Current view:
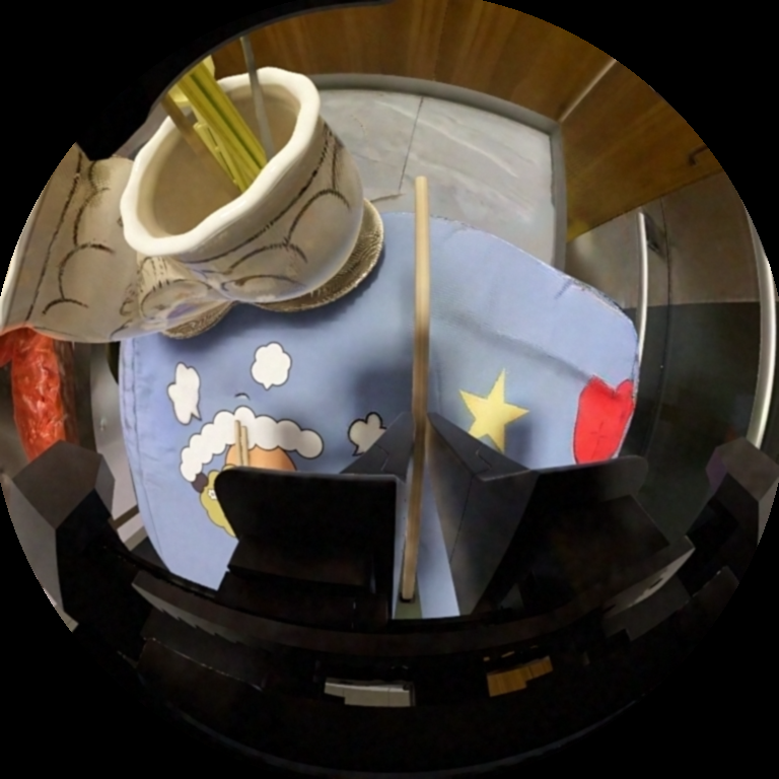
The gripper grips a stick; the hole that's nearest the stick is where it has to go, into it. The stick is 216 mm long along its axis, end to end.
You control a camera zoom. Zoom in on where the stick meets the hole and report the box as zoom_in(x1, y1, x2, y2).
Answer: zoom_in(370, 550, 480, 660)
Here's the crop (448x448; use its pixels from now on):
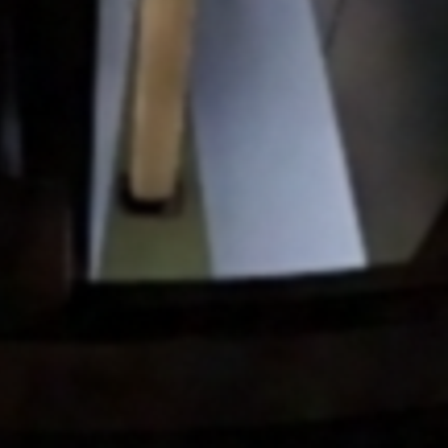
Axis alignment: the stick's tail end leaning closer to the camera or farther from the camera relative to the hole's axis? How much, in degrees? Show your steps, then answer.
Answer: If it were straight, the stick would be seen about 39° from end-on
It's seen about 30° from end-on
Its tail end leans 39 - 30 = 9° closer to the camera, so its leading end points farther from the camera
Answer: 9 deg closer
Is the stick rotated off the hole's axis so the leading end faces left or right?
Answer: Right
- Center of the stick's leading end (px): [152, 185]
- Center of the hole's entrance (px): [149, 194]
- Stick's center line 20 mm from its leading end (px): [158, 121]
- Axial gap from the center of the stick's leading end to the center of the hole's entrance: 1.5 mm
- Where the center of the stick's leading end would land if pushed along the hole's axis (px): [150, 190]
